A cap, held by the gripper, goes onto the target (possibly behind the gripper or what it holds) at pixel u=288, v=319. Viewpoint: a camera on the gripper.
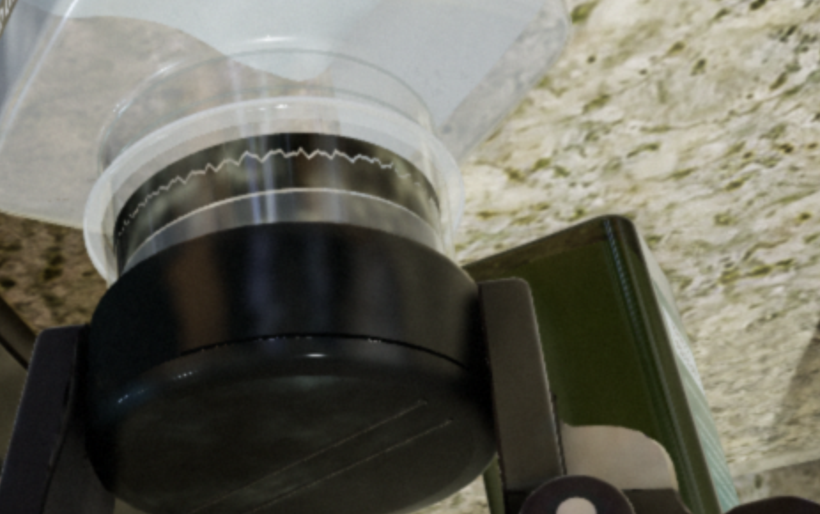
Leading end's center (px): (289, 331)
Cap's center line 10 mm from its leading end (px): (292, 395)
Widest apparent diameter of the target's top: 352 px
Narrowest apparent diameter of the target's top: 179 px
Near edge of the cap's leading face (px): (275, 219)
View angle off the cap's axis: 60°
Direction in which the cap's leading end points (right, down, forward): [-0.06, -0.83, 0.56]
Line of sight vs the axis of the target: 60°
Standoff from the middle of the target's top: 2 mm
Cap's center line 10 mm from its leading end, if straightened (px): (297, 395)
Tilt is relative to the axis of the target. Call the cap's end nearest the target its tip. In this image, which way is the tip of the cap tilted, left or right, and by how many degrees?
Right, 3 degrees
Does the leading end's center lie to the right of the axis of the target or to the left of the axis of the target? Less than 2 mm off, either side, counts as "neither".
neither
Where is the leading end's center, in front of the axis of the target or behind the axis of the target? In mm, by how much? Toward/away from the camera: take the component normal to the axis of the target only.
0 mm
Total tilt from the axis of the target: 3°
